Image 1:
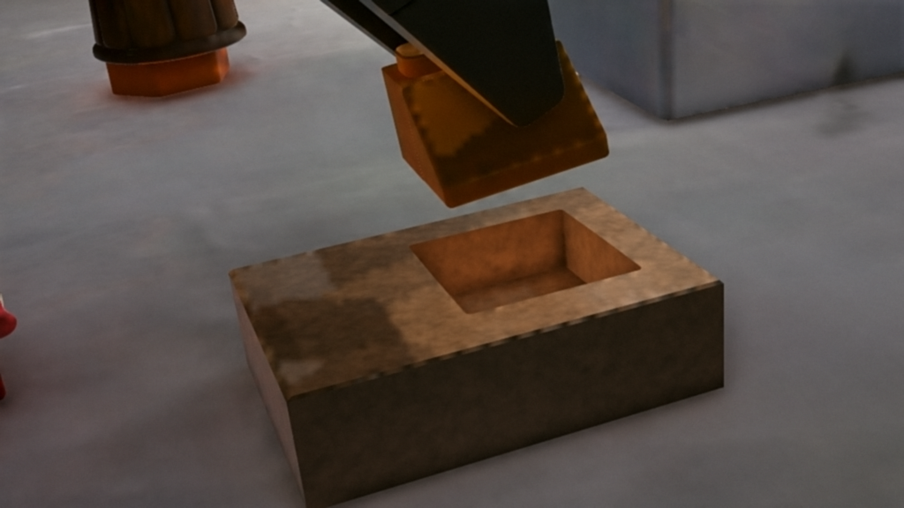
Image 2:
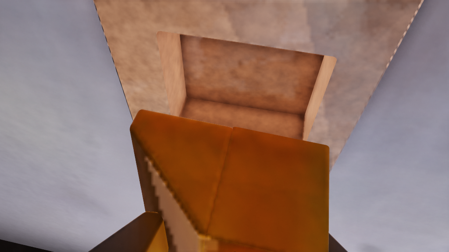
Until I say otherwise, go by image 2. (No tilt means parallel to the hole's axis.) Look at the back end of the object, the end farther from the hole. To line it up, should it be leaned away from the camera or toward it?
Away
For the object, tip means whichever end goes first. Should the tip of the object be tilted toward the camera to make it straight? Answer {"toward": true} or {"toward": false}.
{"toward": true}
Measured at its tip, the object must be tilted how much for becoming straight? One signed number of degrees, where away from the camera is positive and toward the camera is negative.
-6°
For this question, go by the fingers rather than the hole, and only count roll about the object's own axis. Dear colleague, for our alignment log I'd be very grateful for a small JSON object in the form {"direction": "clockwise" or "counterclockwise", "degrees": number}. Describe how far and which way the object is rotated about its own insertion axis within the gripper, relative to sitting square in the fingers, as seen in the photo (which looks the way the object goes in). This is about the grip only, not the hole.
{"direction": "clockwise", "degrees": 3}
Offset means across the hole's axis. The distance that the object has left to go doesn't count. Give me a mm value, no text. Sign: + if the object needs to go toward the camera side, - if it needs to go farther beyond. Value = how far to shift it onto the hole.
-2
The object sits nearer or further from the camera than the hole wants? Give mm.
Nearer, 2 mm.
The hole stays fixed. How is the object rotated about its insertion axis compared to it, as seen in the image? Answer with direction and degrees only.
clockwise 2 degrees
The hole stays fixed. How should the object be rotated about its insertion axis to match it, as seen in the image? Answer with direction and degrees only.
counterclockwise 2 degrees
